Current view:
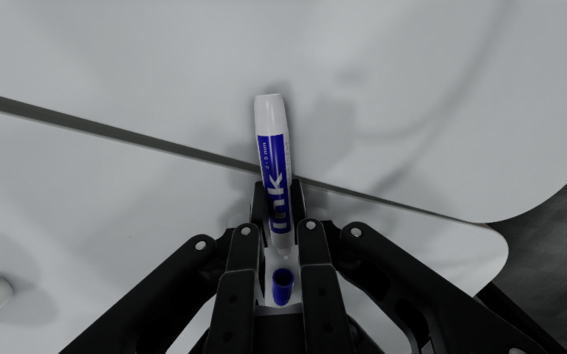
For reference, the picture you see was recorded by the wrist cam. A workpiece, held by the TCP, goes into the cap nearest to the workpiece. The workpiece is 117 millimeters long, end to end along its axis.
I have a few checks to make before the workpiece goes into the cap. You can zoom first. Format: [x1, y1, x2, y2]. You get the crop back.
[230, 210, 330, 310]
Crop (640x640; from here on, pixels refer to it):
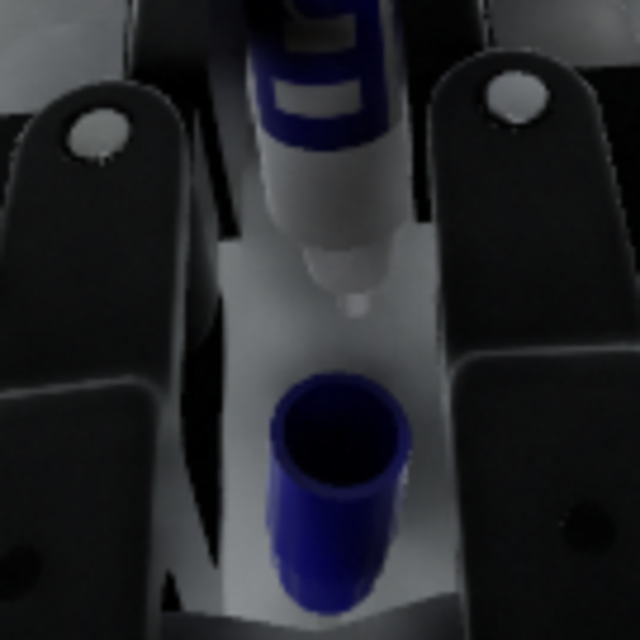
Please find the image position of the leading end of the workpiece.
[355, 302]
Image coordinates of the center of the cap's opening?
[340, 432]
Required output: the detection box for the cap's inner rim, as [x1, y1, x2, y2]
[284, 383, 398, 486]
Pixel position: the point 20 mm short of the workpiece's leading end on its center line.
[342, 179]
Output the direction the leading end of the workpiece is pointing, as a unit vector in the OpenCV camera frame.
[0.08, 0.89, 0.45]
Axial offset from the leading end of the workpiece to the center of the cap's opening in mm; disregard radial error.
23.7 mm
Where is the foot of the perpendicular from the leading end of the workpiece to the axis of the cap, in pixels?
[355, 300]
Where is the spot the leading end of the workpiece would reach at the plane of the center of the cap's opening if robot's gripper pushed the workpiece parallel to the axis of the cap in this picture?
[340, 434]
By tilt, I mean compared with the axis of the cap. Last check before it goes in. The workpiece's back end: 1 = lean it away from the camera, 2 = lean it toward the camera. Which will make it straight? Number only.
1
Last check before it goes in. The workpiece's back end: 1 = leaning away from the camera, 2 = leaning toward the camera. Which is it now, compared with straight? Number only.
2
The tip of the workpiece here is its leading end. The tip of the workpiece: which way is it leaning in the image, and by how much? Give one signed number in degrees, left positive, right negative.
-8.7°
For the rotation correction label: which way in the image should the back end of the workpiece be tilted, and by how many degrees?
Right, 8.7°
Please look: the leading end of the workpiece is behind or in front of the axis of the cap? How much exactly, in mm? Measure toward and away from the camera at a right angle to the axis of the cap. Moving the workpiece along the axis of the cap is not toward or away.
0.3 mm in front
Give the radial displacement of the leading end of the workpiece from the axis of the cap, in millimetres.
0.3
